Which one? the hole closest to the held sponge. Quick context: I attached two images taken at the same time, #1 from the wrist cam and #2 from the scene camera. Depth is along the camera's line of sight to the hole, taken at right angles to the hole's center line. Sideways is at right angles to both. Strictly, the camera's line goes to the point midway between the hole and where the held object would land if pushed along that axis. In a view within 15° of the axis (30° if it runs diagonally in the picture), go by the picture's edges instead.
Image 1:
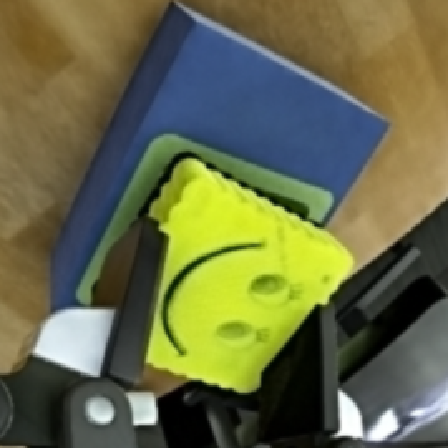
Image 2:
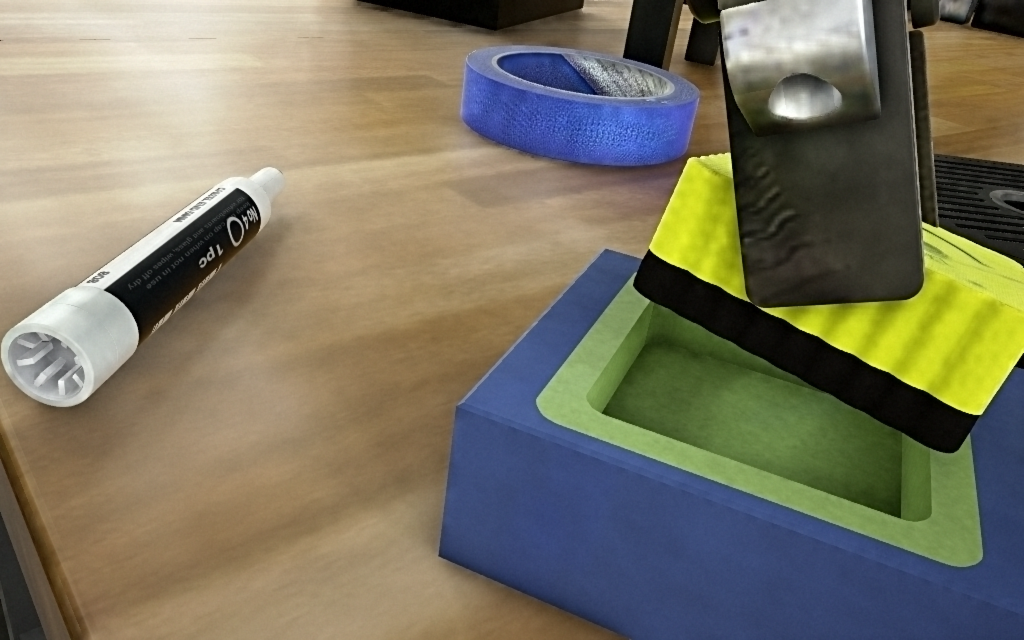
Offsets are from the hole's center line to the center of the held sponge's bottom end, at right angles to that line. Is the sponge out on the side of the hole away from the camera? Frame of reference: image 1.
No
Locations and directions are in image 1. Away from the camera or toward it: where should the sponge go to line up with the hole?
Away from it
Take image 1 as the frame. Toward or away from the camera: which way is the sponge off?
Toward the camera
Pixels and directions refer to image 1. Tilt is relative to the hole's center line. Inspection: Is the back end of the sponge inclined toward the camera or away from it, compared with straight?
The back end is inclined 13° toward the camera.
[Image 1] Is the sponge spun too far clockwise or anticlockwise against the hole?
clockwise
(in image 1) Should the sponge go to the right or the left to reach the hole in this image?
The right
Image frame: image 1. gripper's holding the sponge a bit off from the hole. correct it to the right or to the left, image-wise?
to the right
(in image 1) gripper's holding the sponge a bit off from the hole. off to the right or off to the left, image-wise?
to the left
